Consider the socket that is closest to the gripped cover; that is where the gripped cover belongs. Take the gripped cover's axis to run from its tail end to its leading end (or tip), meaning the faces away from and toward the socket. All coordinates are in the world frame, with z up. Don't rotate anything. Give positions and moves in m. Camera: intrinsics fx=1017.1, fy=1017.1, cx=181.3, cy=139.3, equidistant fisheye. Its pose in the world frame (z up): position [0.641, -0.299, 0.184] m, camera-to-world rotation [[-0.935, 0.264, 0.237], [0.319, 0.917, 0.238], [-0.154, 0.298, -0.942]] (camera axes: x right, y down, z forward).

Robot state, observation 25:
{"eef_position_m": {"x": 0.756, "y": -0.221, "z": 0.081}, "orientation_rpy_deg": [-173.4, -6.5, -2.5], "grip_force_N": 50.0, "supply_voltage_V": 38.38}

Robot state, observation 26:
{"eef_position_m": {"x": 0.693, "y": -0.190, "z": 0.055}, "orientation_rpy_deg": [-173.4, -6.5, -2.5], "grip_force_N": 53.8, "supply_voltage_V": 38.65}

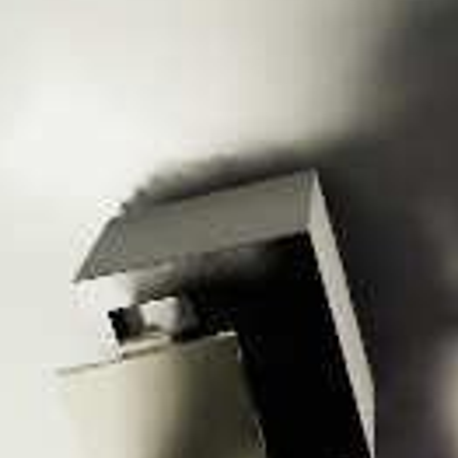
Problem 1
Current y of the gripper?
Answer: -0.190
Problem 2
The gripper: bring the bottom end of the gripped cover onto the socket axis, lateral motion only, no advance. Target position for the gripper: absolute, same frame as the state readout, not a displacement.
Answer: {"x": 0.695, "y": -0.189, "z": 0.055}
